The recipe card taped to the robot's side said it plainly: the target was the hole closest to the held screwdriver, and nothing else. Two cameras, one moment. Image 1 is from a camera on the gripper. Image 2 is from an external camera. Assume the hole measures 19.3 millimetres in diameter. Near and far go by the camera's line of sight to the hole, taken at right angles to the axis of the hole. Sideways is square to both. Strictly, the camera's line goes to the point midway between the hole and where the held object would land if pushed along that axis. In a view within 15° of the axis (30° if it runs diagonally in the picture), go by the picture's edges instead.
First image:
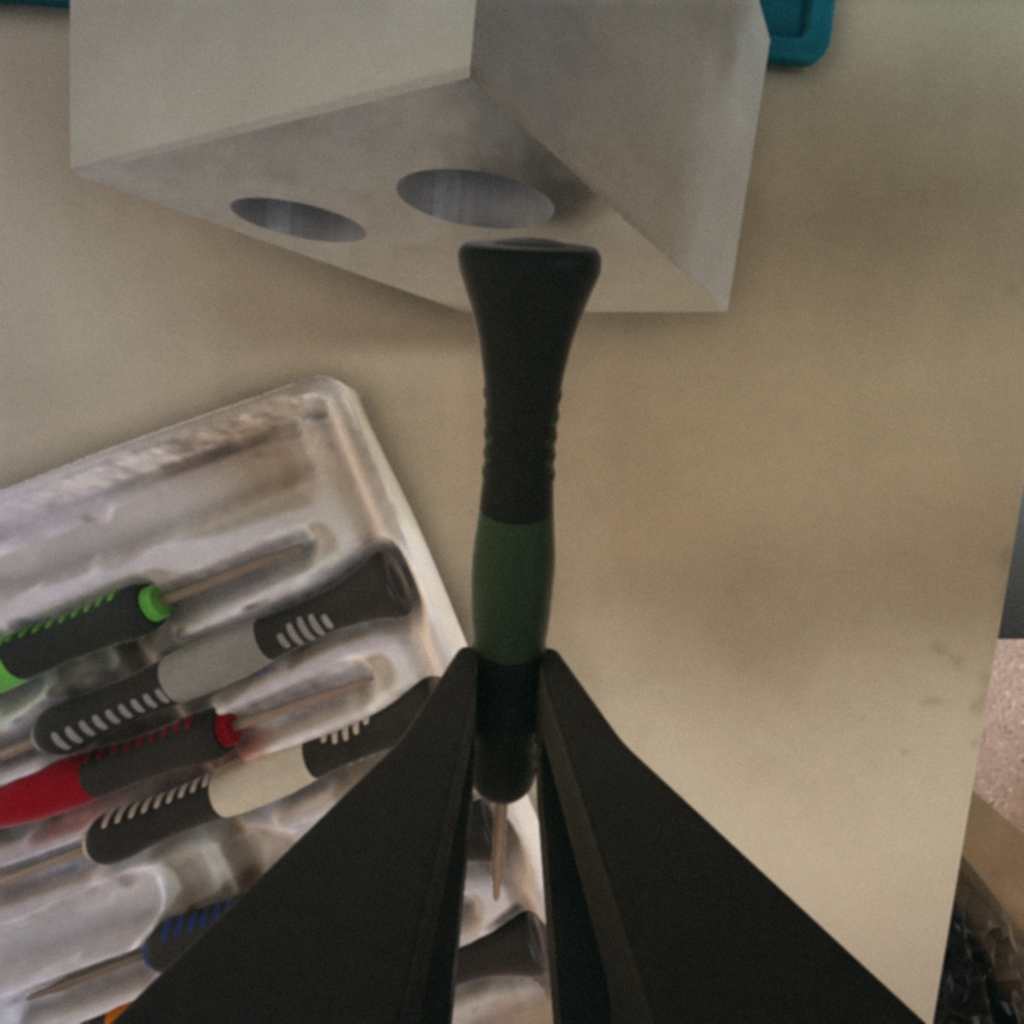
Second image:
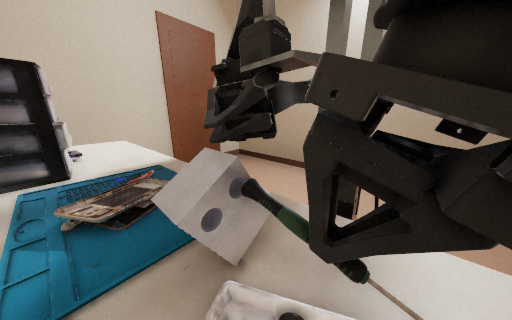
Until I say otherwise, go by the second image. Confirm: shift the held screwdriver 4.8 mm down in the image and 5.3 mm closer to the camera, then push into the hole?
Not yet. Swing the held screwdriver's back end 13° up in the image and 14° closer to the camera, pivoting on its leading end. Then make that move, and guide it straight in.
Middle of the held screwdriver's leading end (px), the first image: (530, 237)
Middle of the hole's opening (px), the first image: (476, 202)
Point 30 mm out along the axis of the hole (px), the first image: (453, 446)
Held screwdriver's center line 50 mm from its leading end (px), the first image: (513, 577)
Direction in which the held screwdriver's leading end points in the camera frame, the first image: [0.04, -0.88, -0.46]
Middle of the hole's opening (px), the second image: (238, 187)
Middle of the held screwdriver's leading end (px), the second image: (246, 185)
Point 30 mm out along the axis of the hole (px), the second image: (264, 199)
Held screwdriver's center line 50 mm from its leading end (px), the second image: (294, 222)
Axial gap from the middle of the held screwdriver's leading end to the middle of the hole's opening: 3.5 mm
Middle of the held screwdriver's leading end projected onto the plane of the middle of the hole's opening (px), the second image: (244, 184)
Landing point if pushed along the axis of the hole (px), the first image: (533, 207)
